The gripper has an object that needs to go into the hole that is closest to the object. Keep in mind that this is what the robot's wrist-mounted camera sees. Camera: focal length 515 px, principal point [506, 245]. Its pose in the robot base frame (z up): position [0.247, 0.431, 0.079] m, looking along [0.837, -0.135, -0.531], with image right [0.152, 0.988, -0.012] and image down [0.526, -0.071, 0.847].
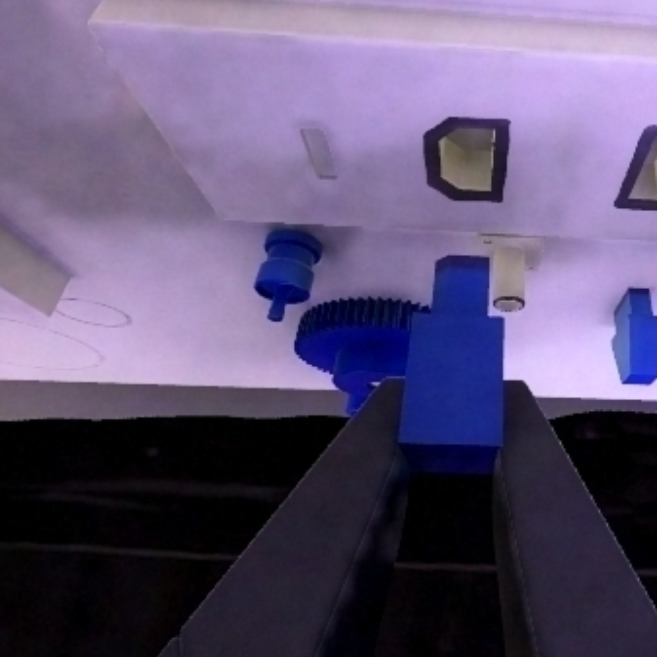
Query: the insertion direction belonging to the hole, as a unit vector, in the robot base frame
[0.00, 0.00, -1.00]

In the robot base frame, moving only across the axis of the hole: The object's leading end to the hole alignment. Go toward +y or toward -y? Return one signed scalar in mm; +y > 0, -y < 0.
-1

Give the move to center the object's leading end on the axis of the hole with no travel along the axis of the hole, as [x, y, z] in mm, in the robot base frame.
[1.8, -1.1, 0.0]

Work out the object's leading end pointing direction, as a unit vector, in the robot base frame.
[0.00, 0.00, -1.00]

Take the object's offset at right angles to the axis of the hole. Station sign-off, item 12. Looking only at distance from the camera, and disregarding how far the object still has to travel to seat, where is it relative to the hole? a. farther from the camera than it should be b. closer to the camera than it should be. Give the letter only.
b

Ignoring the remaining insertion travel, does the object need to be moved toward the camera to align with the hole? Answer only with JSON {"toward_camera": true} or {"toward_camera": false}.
{"toward_camera": false}

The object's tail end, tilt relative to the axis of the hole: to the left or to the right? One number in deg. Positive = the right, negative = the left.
0

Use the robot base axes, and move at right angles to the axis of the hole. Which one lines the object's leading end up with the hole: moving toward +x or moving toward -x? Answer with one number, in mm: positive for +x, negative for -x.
2
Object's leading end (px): [461, 281]
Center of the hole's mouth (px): [466, 163]
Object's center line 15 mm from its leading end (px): [456, 374]
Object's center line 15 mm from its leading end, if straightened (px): [455, 374]
